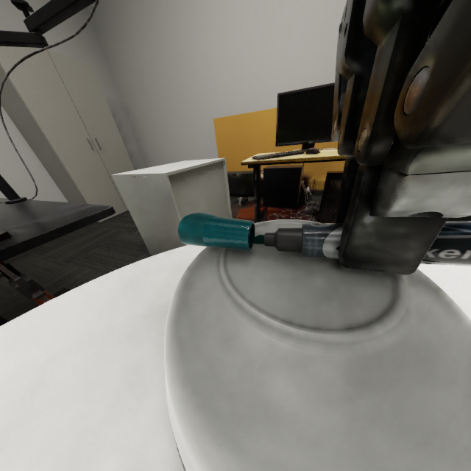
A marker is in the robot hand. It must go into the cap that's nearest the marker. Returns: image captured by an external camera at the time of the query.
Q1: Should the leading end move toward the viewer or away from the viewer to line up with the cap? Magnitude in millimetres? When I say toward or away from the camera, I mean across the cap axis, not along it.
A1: Unclear from this view: probably between 12.0 mm toward and 1.0 mm toward. A closer look or another angle would help.
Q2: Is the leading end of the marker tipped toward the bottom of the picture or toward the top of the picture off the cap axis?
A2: down
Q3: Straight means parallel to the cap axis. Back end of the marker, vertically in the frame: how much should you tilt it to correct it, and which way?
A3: 6°, down
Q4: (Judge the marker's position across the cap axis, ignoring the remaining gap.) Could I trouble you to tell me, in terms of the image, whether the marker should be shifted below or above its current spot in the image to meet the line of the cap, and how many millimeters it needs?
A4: Above, 1.8 mm
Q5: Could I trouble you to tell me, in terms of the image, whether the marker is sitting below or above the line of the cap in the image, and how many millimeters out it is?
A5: Below, 1.8 mm
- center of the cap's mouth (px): (251, 236)
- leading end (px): (254, 239)
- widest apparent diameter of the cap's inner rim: 25 px
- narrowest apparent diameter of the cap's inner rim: 5 px
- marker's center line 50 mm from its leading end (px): (368, 242)
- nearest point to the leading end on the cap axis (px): (253, 236)
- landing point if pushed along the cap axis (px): (252, 239)
